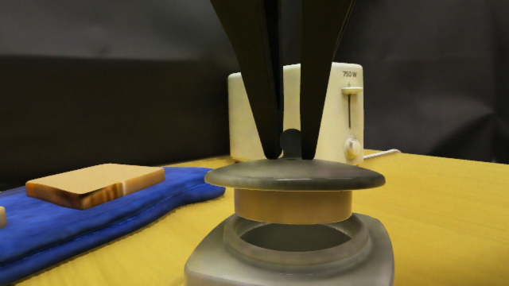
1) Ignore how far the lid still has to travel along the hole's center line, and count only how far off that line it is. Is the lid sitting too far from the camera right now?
No

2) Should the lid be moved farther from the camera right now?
Yes

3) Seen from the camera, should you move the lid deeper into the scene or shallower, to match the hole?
Deeper

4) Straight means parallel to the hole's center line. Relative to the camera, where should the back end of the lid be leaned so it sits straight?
Toward the camera

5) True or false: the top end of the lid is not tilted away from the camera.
False
